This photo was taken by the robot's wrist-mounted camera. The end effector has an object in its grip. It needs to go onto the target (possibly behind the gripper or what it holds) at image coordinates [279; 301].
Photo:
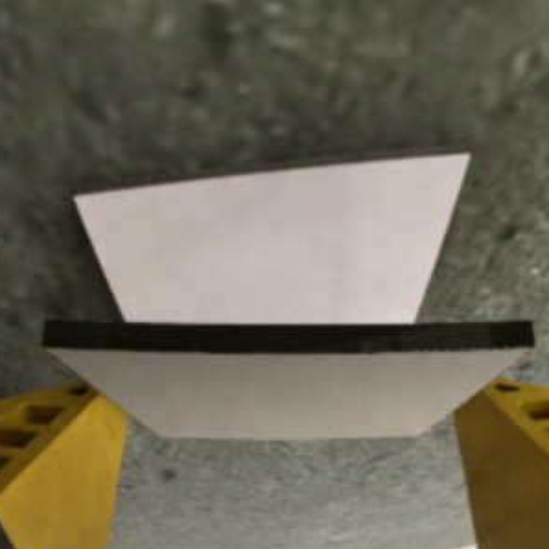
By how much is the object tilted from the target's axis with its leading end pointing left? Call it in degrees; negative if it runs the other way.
-9
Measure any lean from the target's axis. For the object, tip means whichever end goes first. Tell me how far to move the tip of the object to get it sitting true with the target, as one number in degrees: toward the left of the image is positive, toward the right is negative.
9°
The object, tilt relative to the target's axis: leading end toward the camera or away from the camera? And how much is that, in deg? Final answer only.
toward, 10°
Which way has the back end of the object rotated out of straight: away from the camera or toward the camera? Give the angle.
Away from the camera, 10°
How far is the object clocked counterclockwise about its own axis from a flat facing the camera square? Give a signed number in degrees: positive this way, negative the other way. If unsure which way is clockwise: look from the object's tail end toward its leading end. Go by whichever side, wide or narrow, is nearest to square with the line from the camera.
0
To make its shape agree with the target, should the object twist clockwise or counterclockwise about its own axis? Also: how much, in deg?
clockwise, 1°
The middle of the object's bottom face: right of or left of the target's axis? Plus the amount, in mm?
left, 1 mm
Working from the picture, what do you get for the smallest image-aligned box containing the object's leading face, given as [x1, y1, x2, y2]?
[44, 316, 537, 422]
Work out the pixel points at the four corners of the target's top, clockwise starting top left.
[71, 195], [472, 153], [400, 360], [156, 392]
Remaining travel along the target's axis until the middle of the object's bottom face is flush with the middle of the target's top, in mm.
25 mm
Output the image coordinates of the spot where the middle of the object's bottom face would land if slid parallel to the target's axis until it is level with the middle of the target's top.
[276, 301]
